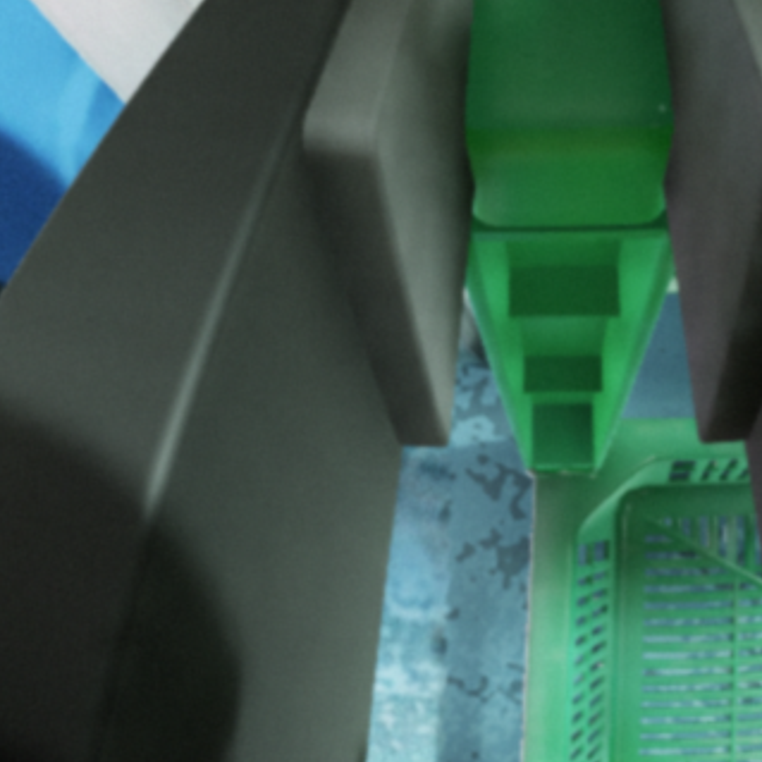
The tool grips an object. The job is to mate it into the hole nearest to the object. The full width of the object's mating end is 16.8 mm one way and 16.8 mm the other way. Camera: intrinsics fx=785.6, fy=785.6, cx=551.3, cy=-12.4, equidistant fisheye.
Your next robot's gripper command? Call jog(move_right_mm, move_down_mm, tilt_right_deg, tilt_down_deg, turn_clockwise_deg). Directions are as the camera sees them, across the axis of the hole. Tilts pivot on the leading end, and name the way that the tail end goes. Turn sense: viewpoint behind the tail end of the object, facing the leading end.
jog(0.1, 0.1, -5, 4, 3)
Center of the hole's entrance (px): [563, 443]
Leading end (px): [562, 442]
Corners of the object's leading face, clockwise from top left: [534, 417], [589, 416], [591, 468], [534, 469]
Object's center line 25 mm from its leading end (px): [562, 429]
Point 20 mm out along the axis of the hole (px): [557, 437]
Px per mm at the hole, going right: 3.3
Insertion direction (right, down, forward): [0.09, 0.61, 0.78]

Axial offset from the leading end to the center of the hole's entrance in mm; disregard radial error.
Can't tell exactly when looking along the axis: about 0 to 5 mm. A side view would help.
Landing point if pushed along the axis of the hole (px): [562, 443]
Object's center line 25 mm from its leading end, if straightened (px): [555, 435]
